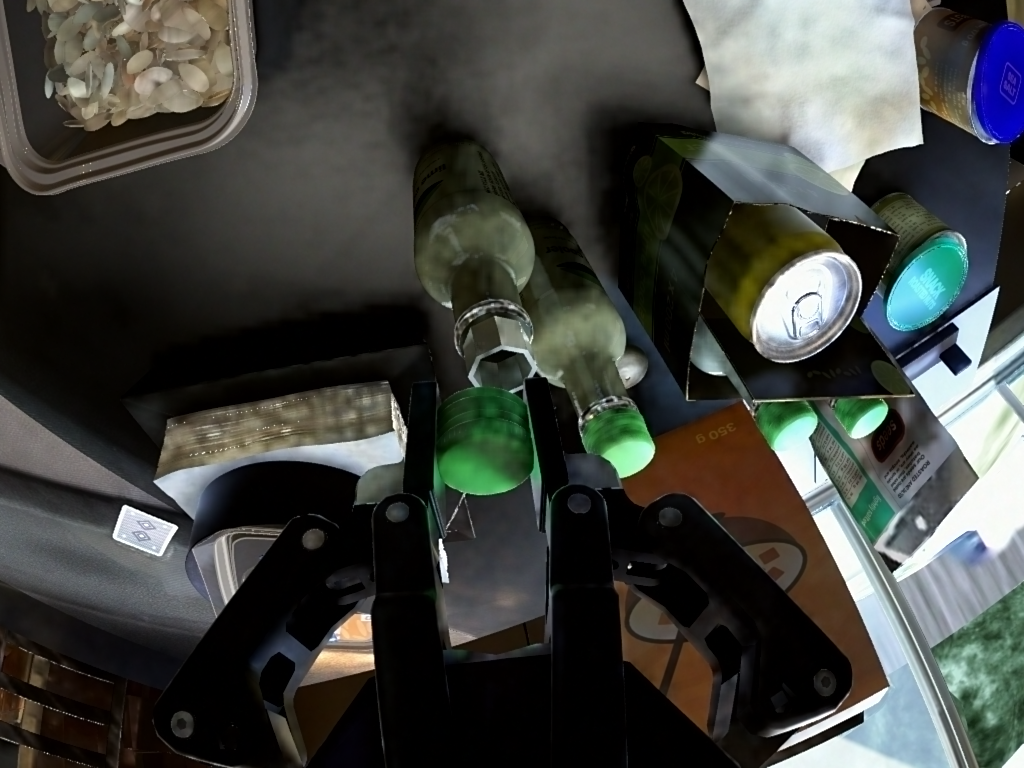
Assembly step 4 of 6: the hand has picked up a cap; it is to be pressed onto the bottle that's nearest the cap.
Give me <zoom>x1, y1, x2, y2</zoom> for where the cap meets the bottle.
<zoom>360, 280, 600, 520</zoom>
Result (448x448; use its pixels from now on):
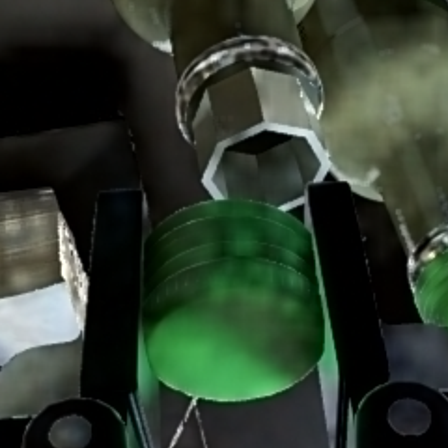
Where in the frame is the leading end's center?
(228, 256)
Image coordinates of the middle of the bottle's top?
(267, 172)
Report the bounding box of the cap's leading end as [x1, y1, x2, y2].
[140, 192, 316, 313]
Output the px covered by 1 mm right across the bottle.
6.4
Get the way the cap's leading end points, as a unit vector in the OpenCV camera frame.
[-0.08, -0.68, 0.73]
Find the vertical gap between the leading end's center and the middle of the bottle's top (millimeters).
17.0
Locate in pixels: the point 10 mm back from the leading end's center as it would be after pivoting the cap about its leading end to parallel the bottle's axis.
(238, 310)
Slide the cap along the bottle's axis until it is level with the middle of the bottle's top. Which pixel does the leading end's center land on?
(214, 177)
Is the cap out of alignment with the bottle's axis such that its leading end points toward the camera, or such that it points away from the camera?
Away
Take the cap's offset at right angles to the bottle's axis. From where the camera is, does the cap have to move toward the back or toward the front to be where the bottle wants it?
back
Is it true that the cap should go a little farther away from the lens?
Yes
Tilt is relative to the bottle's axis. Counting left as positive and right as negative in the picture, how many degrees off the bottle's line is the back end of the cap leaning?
5°
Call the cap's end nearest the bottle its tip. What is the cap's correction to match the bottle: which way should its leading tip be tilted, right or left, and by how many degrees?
Left, 5 degrees
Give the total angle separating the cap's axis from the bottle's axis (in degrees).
6
